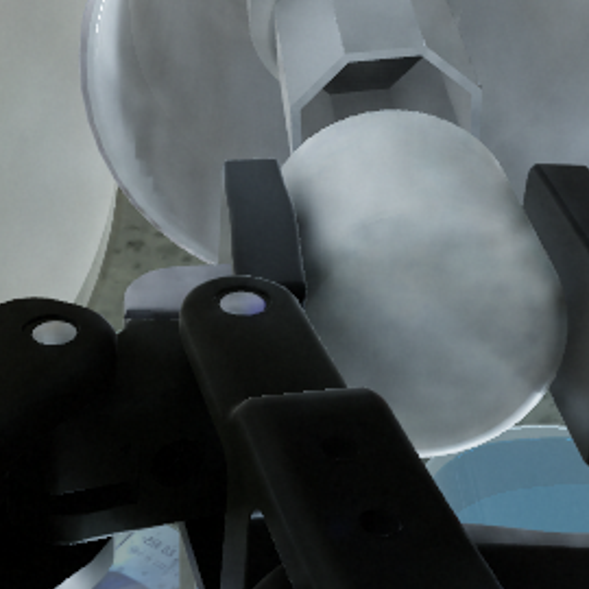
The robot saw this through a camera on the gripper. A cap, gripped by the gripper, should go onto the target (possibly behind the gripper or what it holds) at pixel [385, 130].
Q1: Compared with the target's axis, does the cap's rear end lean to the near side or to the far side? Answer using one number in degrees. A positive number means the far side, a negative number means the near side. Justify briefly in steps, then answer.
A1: Leading end at [383, 222]
30 mm back along its center line: [420, 325]
If it were straight, that would be at [418, 369]
The difference has a component of 38.6 px to the near side
At about 6.26 px/mm, that's 38.6 / 6.26 = 6.2 mm
Its rear end leans asin(6.2 / 30) = 12° that way, so its leading end points to the far side
=> -12

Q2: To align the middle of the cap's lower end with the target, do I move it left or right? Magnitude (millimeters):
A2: right, 3.3 mm

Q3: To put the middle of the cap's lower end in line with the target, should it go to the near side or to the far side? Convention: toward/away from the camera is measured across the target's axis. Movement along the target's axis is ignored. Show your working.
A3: Leading end at [383, 222], target at [385, 130]
Gap along the axis ≈ 14.2 mm
Pushed straight on, it lands at [370, 165]
Its miss has a component of 29.8 px to the far side
Scale that way ≈ 5.67 px/mm
Offset = 29.8 / 5.67 = 5.3 mm
=> near side

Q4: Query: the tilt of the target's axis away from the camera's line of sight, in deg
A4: 33 degrees

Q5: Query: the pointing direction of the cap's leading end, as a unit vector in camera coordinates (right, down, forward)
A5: [0.07, -0.40, 0.91]

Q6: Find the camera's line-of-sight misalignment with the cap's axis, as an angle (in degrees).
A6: 25 degrees

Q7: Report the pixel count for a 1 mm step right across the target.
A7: 7.1

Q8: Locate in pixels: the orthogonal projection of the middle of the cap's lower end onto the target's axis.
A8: [400, 186]

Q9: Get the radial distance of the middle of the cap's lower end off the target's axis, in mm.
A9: 6.2 mm
